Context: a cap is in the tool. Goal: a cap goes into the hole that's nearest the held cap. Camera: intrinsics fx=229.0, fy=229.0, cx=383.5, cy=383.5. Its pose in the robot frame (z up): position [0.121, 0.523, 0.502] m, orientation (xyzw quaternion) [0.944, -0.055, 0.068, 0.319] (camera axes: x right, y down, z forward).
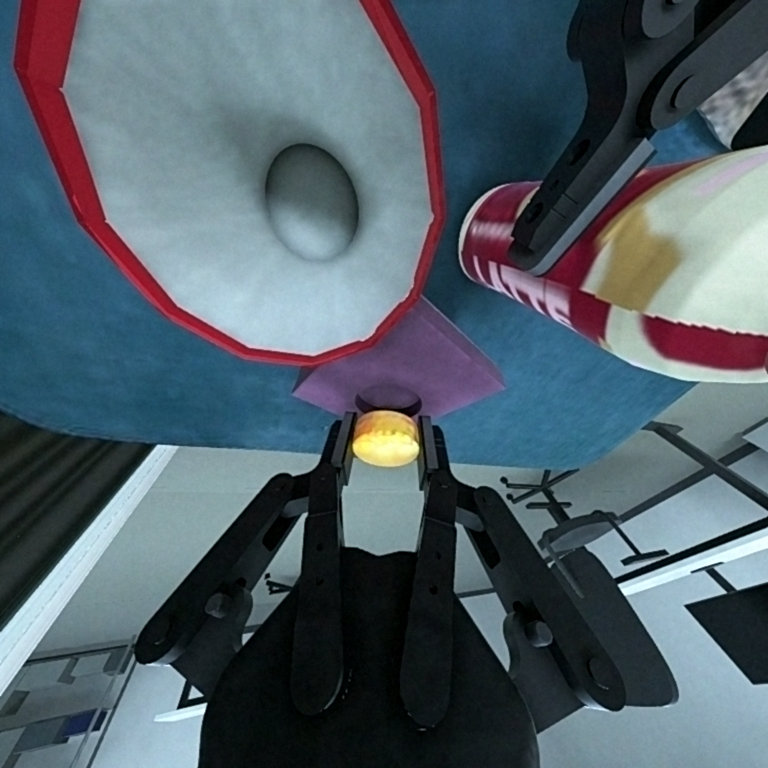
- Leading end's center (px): [386, 428]
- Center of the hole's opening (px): [388, 404]
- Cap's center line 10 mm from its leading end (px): [385, 442]
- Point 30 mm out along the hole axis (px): [385, 448]
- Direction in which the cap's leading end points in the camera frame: [0.06, -0.67, 0.74]
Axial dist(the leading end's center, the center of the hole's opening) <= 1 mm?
No
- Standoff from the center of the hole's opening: 15.8 mm
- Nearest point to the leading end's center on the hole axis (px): [386, 426]
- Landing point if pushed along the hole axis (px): [387, 407]
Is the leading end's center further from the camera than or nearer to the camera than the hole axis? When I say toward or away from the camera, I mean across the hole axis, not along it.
Further
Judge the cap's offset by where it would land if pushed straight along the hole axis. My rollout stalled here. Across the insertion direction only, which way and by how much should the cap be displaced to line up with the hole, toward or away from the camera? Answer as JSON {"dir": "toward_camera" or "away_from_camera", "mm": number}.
{"dir": "toward_camera", "mm": 3.2}
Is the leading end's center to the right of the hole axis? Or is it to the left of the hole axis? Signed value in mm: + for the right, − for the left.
-0.2
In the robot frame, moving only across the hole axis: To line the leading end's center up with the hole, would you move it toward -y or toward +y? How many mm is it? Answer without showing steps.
3.0 mm +y
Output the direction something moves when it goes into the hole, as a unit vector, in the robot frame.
[0.24, 0.25, -0.94]
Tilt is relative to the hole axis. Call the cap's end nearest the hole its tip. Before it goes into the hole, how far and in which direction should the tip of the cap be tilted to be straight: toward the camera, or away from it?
10° toward the camera
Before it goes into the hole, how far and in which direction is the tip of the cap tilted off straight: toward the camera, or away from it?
10° away from the camera
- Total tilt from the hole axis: 10°
